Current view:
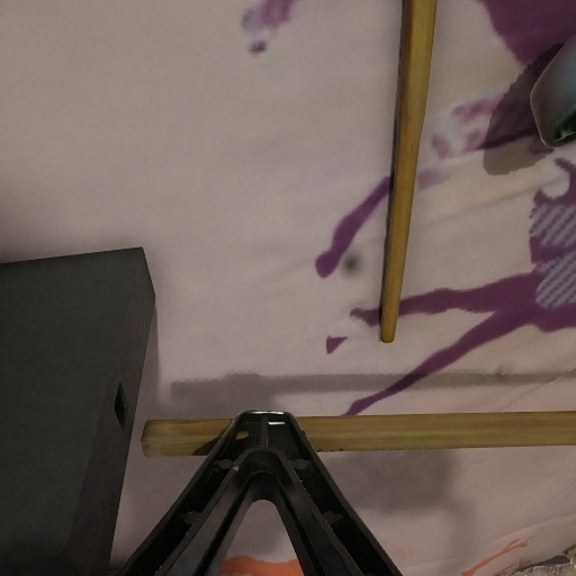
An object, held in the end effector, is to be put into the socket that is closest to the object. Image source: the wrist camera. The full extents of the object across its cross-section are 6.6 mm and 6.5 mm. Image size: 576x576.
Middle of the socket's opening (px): (121,406)
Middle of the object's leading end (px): (144,438)
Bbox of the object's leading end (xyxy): [139, 418, 148, 458]
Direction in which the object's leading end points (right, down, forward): [-1.00, 0.00, -0.06]
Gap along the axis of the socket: 2 mm
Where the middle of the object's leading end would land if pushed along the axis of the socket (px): (134,439)
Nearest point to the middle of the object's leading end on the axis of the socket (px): (131,405)
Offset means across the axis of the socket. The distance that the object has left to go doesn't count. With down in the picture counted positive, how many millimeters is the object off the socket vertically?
8 mm
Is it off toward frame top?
No
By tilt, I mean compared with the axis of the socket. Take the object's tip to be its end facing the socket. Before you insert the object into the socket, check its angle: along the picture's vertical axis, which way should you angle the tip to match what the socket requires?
Down
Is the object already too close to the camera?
No
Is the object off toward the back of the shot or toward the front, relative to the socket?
Toward the back
